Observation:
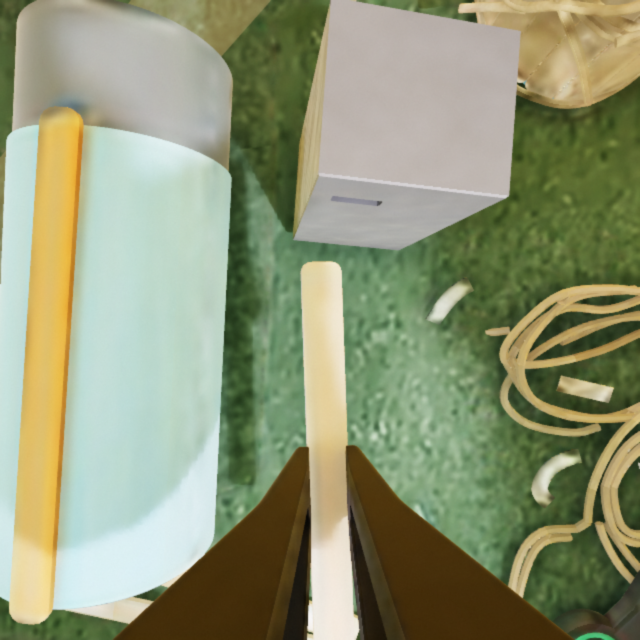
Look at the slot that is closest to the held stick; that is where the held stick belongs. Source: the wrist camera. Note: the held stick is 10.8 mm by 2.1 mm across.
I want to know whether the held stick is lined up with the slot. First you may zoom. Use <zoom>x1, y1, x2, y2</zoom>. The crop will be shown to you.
<zoom>180, 170, 440, 430</zoom>
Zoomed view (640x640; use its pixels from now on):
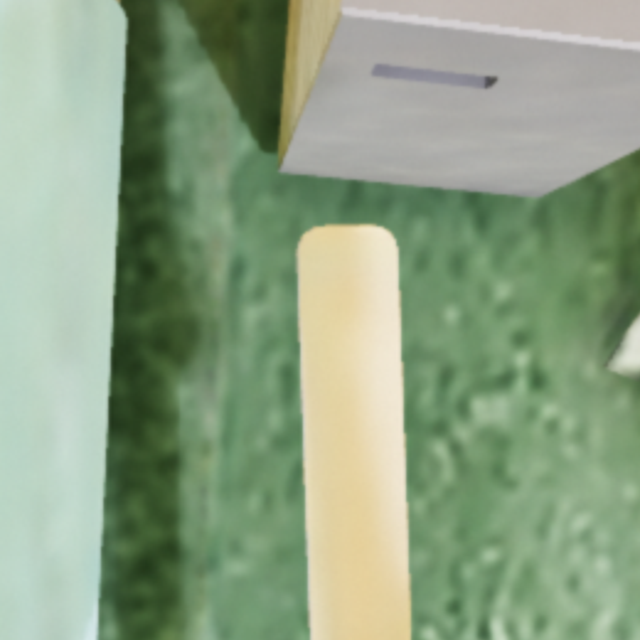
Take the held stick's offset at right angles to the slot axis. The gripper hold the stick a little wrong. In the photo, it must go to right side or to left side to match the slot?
Right side
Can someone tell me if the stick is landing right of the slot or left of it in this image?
It's landing left of it.
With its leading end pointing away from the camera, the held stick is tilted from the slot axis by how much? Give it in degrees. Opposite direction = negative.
0
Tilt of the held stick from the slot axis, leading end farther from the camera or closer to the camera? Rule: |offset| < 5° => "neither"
neither
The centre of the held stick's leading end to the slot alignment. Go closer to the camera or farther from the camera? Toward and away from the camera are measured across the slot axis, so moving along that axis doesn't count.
closer
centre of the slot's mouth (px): [433, 76]
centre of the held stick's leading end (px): [346, 226]
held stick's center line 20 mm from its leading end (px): [352, 411]
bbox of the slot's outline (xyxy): [368, 63, 500, 89]
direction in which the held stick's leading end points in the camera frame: [-0.03, -1.00, 0.00]
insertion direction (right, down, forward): [0.07, -1.00, 0.00]
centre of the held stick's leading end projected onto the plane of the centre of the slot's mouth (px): [357, 77]
